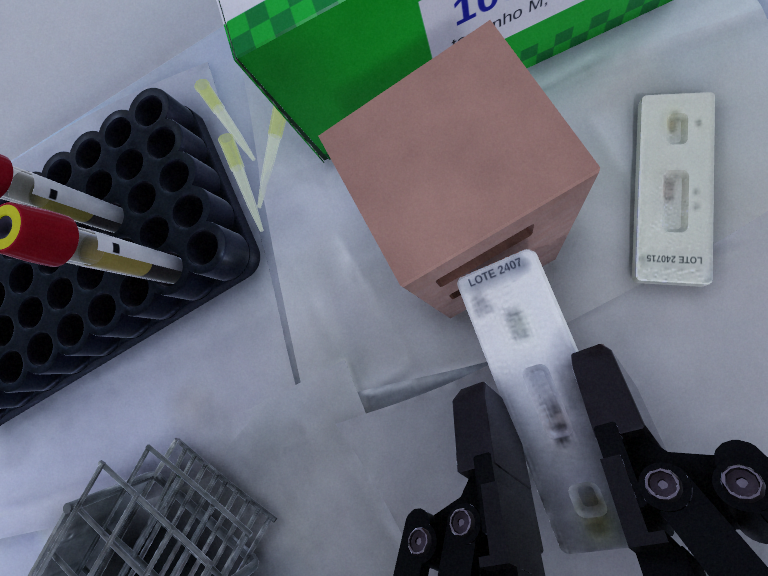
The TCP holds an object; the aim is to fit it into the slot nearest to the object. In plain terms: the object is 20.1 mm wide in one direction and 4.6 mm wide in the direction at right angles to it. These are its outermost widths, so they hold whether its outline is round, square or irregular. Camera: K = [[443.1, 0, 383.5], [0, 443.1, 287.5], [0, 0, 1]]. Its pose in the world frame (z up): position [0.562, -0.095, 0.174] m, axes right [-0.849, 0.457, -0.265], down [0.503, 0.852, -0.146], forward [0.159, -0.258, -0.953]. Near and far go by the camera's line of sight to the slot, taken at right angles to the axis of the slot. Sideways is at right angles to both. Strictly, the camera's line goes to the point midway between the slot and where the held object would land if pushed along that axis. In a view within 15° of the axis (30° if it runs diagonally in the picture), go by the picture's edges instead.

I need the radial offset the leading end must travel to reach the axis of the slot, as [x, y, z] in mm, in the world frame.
[1.3, 0.0, 4.6]
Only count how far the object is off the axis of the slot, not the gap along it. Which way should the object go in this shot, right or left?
It should go left.
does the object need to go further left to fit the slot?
yes
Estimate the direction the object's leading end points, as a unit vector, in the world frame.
[-0.16, -0.99, 0.05]
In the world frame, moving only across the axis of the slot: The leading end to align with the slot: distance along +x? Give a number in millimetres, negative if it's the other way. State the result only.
+1.3
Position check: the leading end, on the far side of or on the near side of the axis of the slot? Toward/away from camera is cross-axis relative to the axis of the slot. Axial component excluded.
far side
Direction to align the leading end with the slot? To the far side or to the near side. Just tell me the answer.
near side
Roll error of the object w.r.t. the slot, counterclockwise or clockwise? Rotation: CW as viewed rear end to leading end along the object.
counterclockwise
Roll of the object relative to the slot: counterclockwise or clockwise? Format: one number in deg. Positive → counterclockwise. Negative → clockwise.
+16
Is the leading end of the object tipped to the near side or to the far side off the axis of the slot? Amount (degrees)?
2° to the near side
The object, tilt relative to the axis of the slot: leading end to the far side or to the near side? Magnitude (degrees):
2° to the near side
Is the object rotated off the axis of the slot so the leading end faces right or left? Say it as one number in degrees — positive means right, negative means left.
+9
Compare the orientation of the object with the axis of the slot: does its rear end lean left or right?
left
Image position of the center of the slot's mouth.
(484, 257)
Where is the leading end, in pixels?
(493, 263)
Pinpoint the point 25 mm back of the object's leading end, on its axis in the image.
(533, 361)
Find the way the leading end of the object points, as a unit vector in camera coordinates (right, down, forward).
[-0.33, -0.93, 0.18]
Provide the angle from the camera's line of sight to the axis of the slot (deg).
78
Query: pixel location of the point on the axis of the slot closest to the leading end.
(488, 262)
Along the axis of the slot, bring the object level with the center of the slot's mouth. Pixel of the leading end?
(490, 258)
